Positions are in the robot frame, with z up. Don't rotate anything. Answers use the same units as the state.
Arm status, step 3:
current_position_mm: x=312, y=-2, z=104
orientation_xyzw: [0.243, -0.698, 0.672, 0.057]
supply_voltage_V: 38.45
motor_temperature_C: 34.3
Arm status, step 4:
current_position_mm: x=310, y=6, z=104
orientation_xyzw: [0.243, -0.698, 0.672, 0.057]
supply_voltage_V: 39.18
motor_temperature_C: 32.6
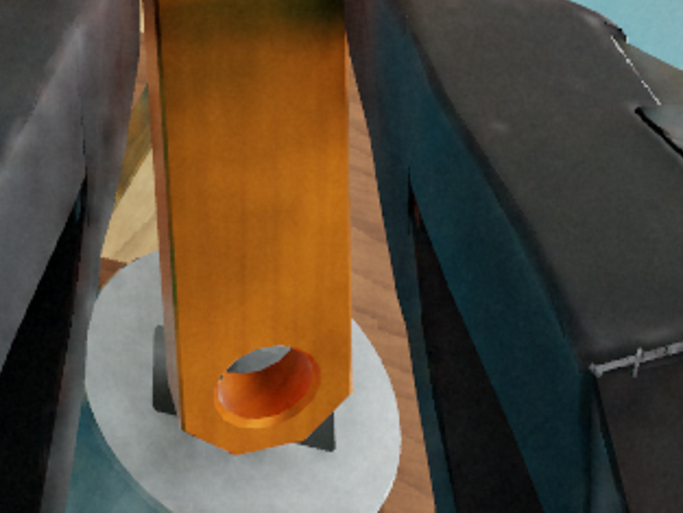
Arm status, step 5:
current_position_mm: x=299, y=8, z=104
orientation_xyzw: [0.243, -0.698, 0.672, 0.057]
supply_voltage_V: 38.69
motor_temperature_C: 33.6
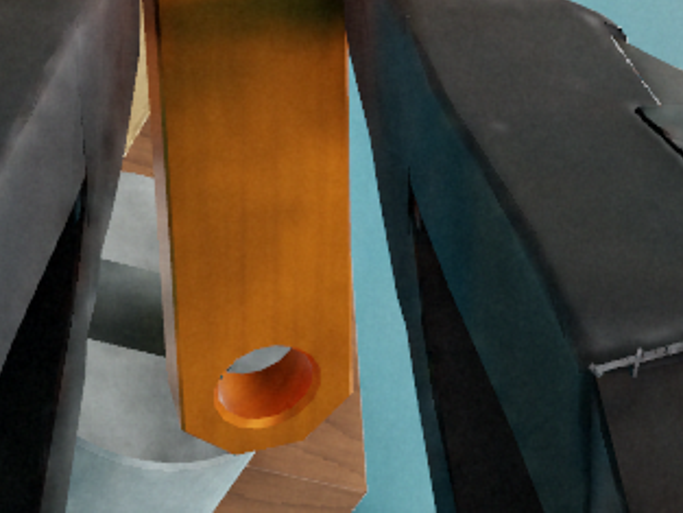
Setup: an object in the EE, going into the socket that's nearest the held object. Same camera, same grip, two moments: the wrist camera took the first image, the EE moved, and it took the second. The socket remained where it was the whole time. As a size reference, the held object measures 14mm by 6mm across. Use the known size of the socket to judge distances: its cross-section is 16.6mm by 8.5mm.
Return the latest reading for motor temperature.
33.6 C
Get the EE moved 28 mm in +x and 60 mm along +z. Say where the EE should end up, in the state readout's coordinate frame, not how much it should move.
x=327, y=8, z=164
